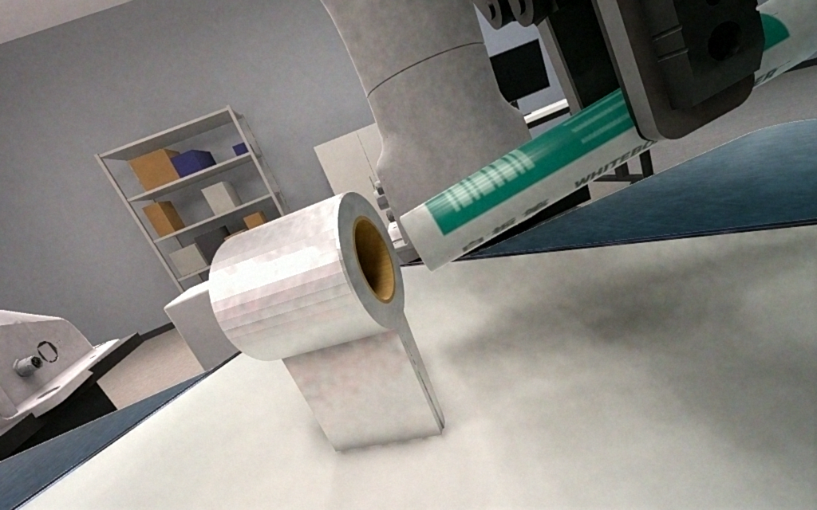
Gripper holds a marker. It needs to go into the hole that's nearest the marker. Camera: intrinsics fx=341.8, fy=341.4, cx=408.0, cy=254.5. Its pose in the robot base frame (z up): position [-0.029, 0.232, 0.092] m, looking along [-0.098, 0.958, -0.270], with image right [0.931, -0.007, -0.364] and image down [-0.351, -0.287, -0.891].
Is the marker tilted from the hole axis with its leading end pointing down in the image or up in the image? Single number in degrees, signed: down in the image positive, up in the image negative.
12

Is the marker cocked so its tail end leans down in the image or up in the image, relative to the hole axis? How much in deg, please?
Up, 12°

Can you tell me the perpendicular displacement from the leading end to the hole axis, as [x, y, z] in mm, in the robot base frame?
[-2.1, -11.6, 2.9]

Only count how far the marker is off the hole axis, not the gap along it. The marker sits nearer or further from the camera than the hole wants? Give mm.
Further, 12 mm.

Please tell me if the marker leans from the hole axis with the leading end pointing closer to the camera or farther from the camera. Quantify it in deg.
Closer, 11°

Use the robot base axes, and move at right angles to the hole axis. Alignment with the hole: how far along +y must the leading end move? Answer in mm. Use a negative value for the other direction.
-12

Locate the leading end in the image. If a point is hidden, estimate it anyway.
[415, 245]

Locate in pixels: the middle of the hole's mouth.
[376, 259]

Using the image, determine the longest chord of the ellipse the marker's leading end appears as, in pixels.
64 px

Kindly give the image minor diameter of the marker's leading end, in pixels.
3 px

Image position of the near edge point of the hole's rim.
[359, 264]

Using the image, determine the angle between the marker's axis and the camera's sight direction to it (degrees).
87°

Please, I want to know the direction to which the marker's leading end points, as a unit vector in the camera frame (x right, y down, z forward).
[-0.86, 0.50, 0.08]

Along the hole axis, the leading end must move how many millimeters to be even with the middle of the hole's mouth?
7 mm

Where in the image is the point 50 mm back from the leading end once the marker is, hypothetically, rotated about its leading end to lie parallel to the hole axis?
[618, 179]

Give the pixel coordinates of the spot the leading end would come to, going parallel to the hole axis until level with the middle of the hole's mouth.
[391, 253]
